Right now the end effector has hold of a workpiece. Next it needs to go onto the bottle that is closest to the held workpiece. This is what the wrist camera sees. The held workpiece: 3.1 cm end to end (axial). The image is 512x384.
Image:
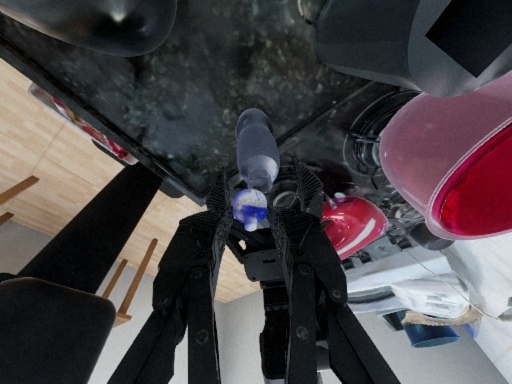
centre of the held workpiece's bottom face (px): (250, 201)
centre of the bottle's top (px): (259, 185)
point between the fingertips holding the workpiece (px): (250, 204)
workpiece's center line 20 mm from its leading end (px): (250, 217)
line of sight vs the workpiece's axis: 41°
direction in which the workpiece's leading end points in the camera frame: [-0.04, -0.61, 0.79]
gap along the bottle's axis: 18.3 mm
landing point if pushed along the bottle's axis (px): (249, 189)

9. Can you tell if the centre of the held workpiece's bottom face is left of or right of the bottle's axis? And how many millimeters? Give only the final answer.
10.6 mm left

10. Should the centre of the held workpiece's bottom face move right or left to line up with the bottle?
right

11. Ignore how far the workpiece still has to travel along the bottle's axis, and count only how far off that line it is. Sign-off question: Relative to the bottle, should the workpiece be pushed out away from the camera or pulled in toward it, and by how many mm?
In toward the camera, 3.7 mm

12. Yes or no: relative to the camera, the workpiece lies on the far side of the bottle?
Yes

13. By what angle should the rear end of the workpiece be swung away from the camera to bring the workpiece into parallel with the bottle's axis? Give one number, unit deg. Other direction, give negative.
1
